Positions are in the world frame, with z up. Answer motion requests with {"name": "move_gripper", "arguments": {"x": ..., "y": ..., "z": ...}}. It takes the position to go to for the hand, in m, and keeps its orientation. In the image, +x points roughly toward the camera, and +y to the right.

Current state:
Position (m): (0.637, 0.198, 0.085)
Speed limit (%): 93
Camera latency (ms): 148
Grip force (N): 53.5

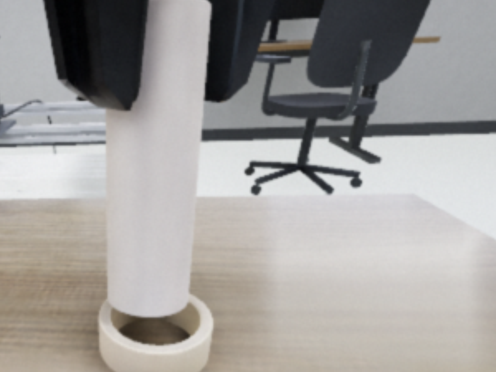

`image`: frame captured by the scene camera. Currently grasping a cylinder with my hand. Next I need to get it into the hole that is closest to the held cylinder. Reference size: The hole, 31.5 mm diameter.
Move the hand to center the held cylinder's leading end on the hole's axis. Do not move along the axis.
{"name": "move_gripper", "arguments": {"x": 0.641, "y": 0.201, "z": 0.085}}

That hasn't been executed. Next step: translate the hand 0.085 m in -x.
{"name": "move_gripper", "arguments": {"x": 0.552, "y": 0.198, "z": 0.085}}
